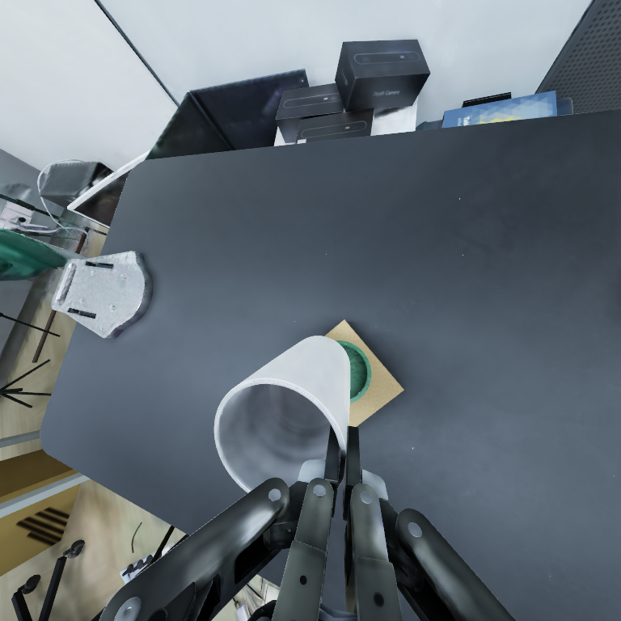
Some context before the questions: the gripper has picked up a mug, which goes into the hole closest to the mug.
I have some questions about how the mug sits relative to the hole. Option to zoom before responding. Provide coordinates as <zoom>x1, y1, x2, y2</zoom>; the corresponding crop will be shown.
<zoom>220, 260, 410, 450</zoom>
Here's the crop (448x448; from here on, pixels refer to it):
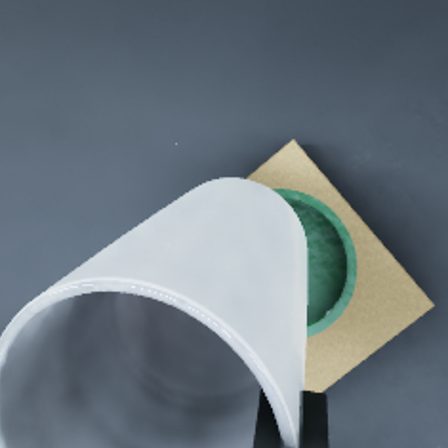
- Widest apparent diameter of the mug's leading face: 143 px
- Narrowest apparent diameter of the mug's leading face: 129 px
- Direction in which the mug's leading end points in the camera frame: [0.25, -0.14, 0.96]
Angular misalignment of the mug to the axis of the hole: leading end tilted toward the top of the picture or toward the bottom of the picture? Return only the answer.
Up
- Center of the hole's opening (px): (280, 262)
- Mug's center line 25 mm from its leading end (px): (224, 267)
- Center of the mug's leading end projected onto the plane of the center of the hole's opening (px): (254, 242)
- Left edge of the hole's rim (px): (218, 261)
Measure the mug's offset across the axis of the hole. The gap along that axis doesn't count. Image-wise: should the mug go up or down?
Down
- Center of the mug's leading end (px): (235, 245)
